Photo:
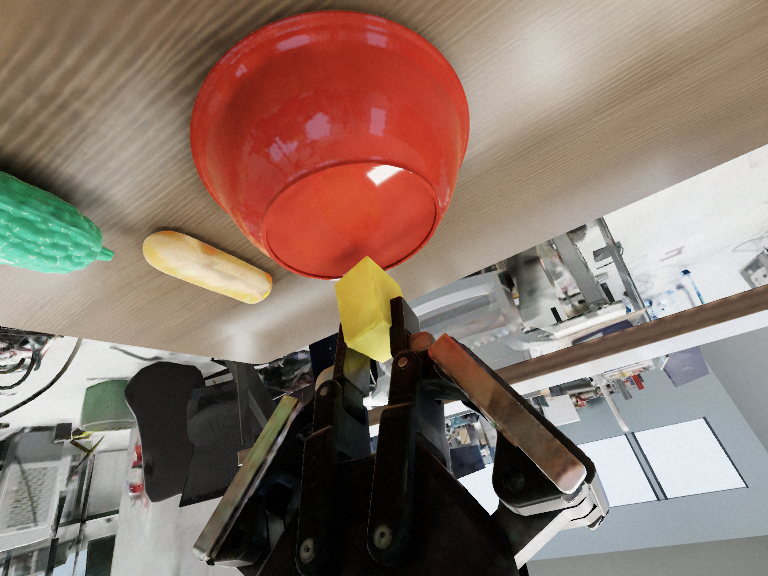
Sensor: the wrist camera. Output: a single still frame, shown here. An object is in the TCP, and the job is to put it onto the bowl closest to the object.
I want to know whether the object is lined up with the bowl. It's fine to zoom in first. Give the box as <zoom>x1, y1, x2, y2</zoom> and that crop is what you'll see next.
<zoom>170, 80, 500, 410</zoom>
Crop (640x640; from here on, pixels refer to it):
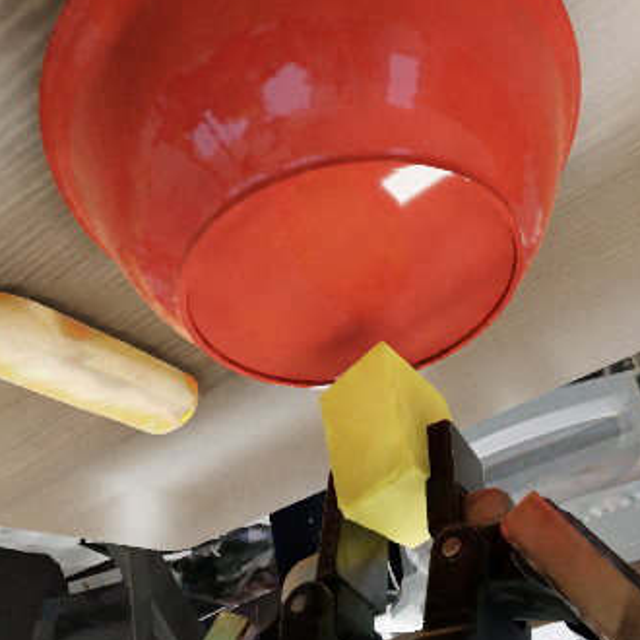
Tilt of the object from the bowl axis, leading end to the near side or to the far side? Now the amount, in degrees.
4° to the far side
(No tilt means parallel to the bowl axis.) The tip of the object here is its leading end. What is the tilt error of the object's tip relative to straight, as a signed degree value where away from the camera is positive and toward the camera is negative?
+4°
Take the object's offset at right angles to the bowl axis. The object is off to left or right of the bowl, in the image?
Right
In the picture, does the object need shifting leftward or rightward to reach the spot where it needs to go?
It needs shifting leftward.
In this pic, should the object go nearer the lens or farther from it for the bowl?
Nearer
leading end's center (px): x=384, y=396
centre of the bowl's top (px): x=357, y=295
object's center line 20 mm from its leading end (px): x=398, y=456
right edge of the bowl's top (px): x=515, y=263
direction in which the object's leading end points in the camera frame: [-0.22, -0.83, 0.51]
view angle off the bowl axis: 53°
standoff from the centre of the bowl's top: 22 mm
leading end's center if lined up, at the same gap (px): x=371, y=361
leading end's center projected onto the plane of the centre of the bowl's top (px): x=371, y=335
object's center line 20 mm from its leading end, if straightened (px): x=398, y=458
